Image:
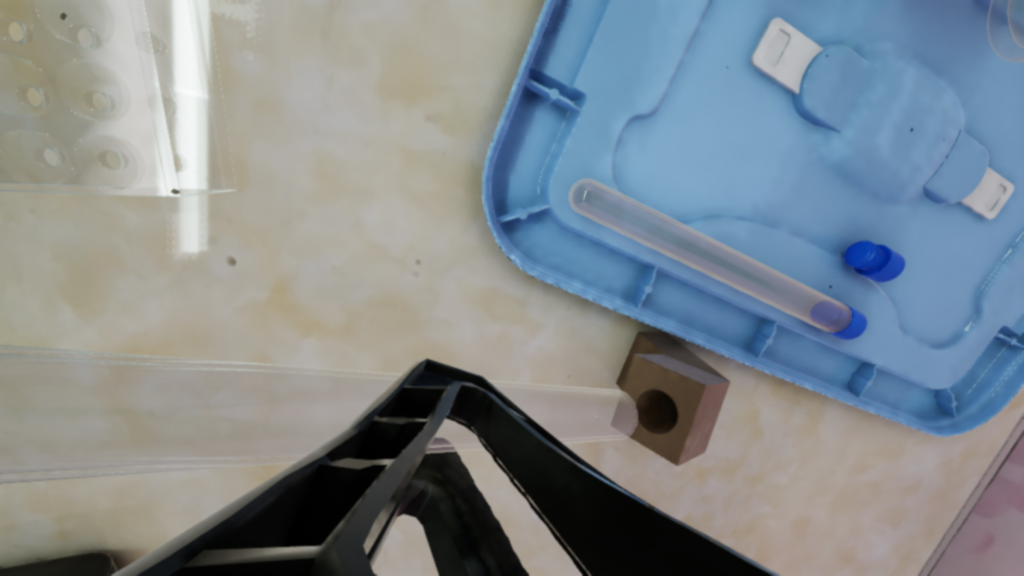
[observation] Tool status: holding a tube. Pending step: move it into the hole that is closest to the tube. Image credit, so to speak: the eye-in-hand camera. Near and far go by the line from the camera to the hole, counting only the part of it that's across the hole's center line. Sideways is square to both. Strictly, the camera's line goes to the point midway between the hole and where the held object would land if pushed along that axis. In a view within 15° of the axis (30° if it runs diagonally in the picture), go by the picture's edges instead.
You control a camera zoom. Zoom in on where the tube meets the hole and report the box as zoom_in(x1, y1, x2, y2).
zoom_in(520, 310, 730, 520)
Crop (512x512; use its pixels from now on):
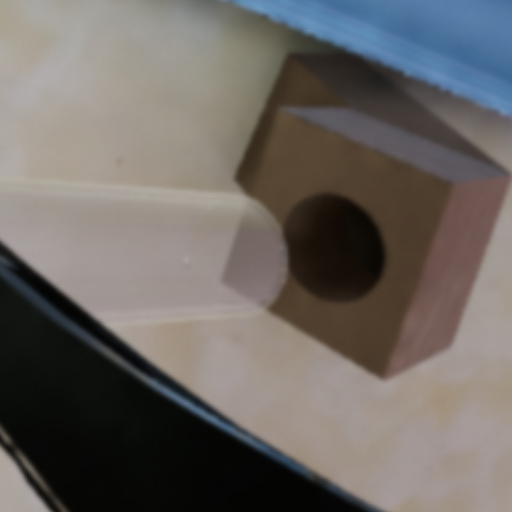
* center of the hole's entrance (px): (331, 247)
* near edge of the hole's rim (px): (381, 236)
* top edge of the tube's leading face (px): (221, 195)
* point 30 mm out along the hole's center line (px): (232, 269)
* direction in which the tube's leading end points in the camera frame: [0.71, 0.22, 0.67]
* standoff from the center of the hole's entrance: 28.0 mm
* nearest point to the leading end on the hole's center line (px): (240, 268)
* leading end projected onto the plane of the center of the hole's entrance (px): (325, 235)

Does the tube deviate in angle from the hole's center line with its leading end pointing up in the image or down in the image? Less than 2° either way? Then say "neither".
down

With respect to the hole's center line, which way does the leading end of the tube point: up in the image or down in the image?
down

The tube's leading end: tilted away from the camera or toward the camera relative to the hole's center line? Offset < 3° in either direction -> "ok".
ok
